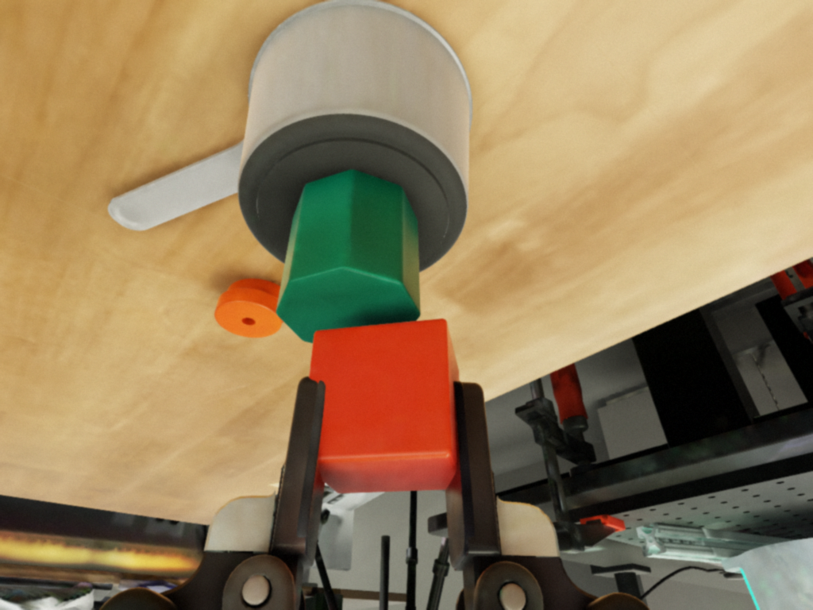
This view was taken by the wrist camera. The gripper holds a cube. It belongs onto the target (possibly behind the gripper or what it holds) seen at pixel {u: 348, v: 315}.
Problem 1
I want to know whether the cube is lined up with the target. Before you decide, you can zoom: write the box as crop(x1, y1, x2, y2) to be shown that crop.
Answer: crop(190, 140, 640, 590)
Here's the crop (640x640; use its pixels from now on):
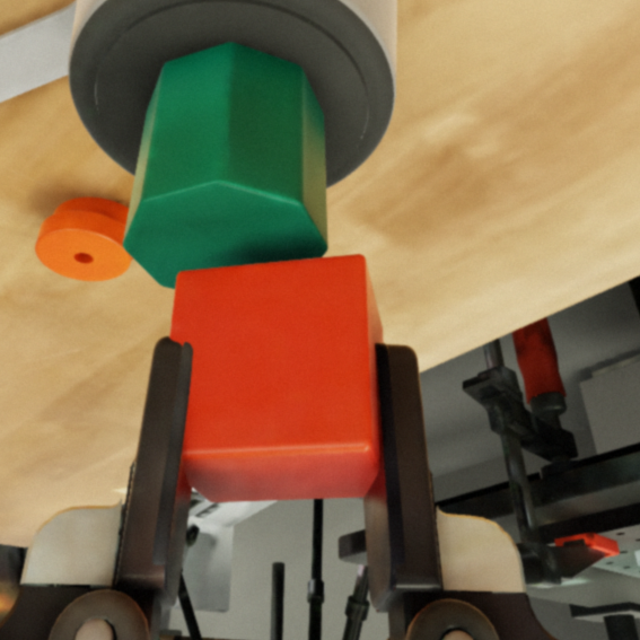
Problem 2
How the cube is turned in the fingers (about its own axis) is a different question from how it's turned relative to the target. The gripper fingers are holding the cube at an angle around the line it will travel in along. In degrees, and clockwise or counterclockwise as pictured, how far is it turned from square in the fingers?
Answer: 15 degrees, counterclockwise
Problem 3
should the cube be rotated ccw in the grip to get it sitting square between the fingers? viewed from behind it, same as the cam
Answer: no
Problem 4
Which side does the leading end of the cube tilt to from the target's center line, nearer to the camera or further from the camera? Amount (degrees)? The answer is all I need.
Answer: nearer, 2°
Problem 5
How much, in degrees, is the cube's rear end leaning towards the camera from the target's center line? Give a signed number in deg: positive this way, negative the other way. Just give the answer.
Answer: -2
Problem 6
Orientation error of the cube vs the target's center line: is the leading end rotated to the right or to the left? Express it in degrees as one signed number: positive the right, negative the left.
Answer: 1
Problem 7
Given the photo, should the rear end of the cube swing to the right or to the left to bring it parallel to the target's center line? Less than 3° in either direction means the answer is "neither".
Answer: neither
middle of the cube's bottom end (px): [286, 298]
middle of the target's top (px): [226, 249]
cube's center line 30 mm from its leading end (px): [281, 462]
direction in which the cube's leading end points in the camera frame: [0.01, -0.83, 0.56]
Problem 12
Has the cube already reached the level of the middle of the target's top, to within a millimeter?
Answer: no
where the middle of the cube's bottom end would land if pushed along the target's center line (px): [286, 251]
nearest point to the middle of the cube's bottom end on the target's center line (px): [222, 297]
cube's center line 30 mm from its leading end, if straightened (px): [284, 459]
